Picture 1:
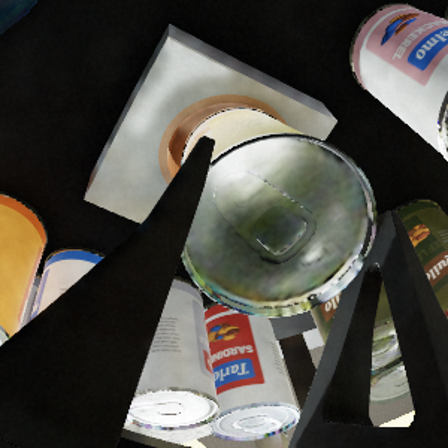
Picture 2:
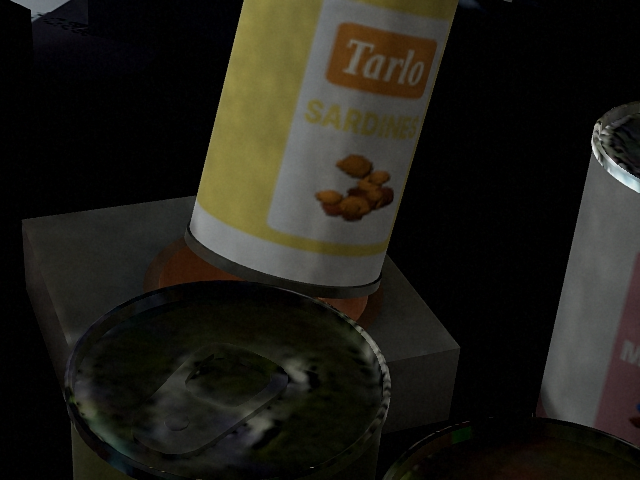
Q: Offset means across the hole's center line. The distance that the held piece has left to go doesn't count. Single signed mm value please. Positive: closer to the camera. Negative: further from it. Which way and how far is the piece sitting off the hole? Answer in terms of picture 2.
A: 1.7
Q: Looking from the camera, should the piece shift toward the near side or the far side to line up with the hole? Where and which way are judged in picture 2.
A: Far side
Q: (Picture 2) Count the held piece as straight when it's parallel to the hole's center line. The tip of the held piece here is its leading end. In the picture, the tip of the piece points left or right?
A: left
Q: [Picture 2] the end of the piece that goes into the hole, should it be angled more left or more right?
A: right
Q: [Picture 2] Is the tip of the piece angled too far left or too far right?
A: Too far left
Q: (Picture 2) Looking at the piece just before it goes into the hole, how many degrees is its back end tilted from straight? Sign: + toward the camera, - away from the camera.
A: -16°
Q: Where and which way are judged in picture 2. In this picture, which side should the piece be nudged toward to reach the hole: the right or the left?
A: It should be nudged toward the left.
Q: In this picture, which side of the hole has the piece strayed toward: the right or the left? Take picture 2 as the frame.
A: It has strayed toward the right.
